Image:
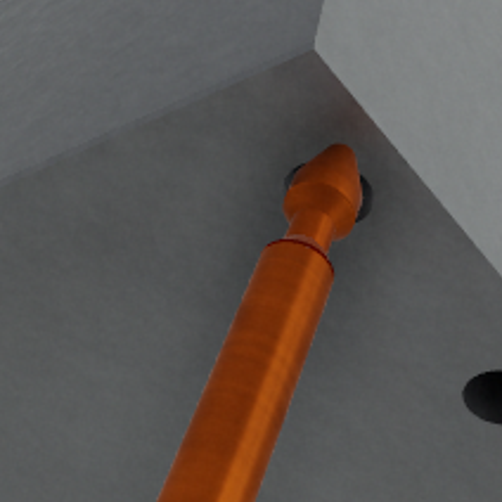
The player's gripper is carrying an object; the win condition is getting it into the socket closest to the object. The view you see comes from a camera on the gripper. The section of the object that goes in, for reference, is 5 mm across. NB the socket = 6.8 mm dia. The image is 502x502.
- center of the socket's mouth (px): (328, 194)
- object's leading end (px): (341, 153)
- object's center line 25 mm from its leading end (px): (230, 438)
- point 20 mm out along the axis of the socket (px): (283, 428)
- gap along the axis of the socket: 1.6 mm
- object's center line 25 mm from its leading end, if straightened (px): (283, 465)
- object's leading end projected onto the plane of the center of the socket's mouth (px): (344, 136)
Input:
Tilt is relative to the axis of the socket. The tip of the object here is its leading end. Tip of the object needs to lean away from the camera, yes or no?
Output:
No
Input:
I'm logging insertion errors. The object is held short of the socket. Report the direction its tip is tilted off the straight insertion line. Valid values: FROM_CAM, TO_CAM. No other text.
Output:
FROM_CAM
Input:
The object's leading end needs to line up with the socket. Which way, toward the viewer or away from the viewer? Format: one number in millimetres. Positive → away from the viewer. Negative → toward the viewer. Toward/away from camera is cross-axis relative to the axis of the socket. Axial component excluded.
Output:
6.1
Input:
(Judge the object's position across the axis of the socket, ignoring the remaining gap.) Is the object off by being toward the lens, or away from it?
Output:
Toward the lens, 6.1 mm.
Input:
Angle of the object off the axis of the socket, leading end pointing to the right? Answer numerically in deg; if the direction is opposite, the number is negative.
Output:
7
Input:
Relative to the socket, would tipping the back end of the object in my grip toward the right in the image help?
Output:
Yes
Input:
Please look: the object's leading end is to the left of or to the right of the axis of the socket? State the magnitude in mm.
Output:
right, 0.4 mm
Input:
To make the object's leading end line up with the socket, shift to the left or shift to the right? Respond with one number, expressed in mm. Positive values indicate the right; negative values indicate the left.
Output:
-0.4
